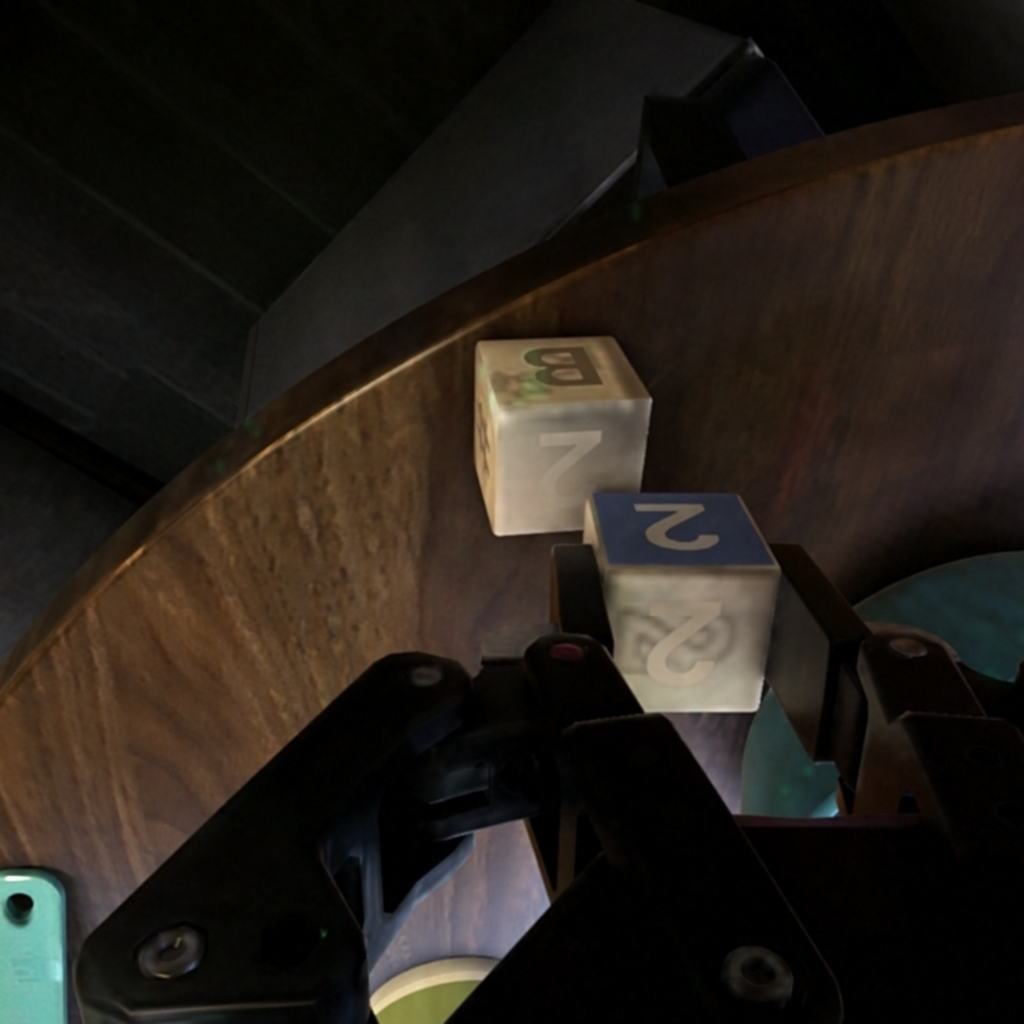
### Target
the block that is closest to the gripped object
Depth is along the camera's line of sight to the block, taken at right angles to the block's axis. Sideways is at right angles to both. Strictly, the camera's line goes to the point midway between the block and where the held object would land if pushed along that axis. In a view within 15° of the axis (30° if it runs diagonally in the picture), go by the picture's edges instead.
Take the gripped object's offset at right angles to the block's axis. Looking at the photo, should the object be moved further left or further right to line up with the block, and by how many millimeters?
Further left, 7.9 mm

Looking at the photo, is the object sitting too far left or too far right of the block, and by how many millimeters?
Too far right, 7.9 mm

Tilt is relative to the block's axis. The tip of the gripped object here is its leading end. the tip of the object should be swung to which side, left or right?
left

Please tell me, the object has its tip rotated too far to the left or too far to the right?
Too far to the right.

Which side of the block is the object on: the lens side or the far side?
the far side

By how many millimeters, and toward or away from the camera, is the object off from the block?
21.7 mm away from the camera.

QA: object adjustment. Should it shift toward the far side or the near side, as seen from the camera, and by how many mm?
Near side, 21.7 mm

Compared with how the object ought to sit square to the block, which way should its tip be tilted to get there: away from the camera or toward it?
Toward it

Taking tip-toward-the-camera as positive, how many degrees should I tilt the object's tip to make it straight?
10.5 degrees
